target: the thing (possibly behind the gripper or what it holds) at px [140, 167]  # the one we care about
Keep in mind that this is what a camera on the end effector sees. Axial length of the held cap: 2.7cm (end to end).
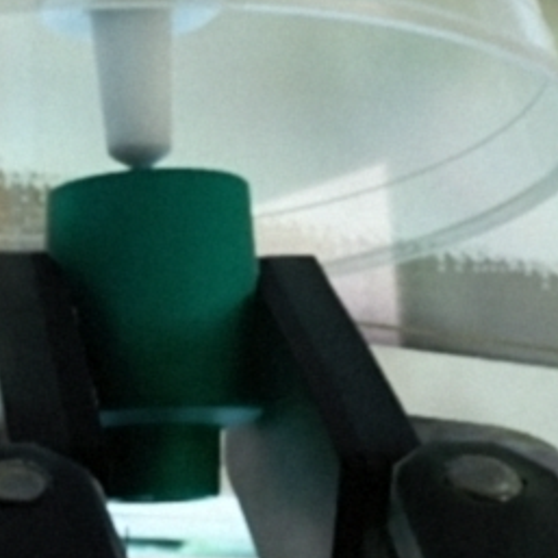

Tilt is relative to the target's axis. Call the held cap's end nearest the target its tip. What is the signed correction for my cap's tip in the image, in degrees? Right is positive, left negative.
-2°
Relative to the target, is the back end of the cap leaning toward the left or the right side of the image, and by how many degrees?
Toward the left side, 2 degrees
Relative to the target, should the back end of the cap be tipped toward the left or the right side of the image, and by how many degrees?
Toward the right side, 2 degrees
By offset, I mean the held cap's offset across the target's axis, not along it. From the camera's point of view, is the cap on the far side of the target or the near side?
The near side
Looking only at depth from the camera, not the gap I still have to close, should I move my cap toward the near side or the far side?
Toward the far side.
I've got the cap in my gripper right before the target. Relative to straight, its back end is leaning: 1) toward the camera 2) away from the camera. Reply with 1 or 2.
2
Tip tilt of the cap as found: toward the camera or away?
As found, the tip is tilted 4° toward the camera.
